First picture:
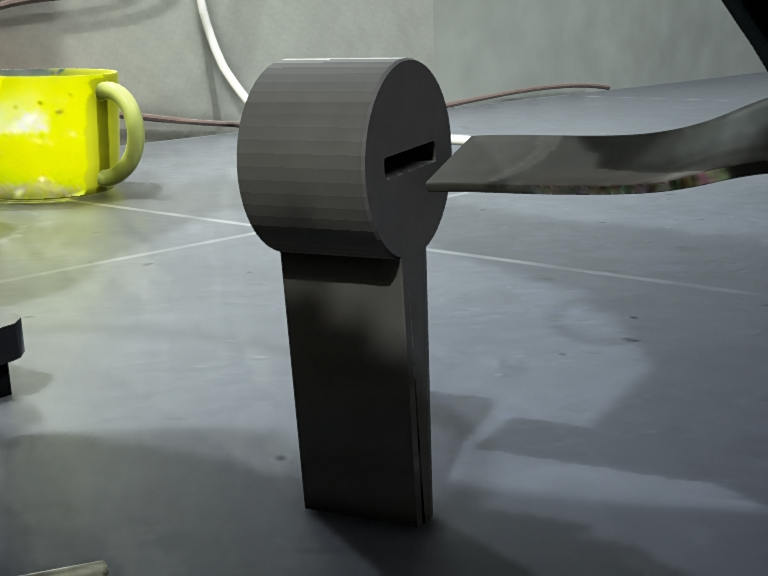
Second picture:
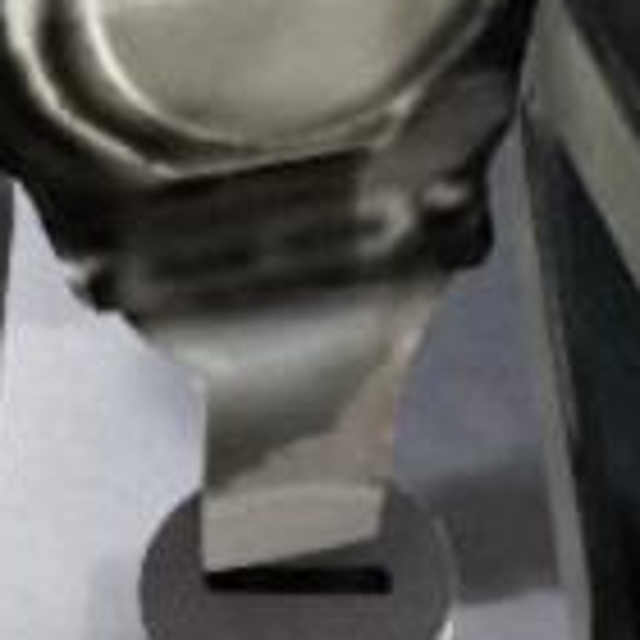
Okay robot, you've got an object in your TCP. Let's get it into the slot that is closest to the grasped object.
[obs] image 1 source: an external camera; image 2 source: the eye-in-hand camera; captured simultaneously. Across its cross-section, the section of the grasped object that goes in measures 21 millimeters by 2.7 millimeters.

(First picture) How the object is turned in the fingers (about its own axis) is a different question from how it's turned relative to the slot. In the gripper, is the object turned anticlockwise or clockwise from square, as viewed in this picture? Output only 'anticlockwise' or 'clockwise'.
anticlockwise
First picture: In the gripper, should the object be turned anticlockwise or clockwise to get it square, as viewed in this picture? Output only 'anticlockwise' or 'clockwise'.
clockwise
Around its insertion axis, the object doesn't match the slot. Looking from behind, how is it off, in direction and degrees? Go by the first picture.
Counter-clockwise by 17°
